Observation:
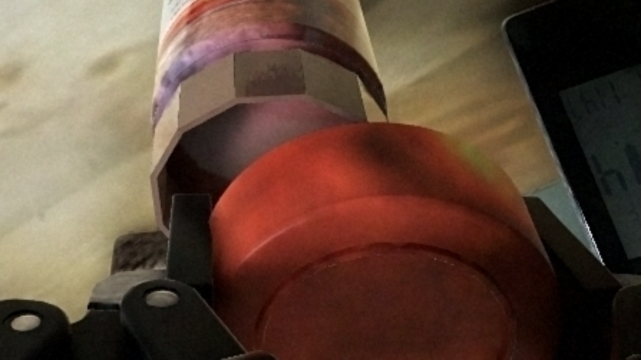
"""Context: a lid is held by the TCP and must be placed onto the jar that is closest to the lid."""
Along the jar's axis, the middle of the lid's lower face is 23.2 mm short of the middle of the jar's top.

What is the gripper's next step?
Swing the lid's rear end 4.0° farther from the camera, pivoting on its leading end. Move the lid 15.4 mm left and 3.3 mm farther from the camera. Then slide it straight on.
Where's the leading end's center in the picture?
(364, 257)
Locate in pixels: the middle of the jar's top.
(274, 196)
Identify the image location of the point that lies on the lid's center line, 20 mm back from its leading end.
(382, 340)
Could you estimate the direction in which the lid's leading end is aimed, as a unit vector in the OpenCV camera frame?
[0.03, -0.50, 0.86]
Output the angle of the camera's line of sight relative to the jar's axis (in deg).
40.6°
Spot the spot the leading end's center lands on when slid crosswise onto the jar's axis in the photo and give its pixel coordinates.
(280, 279)
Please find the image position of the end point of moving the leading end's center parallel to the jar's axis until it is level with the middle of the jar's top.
(348, 175)
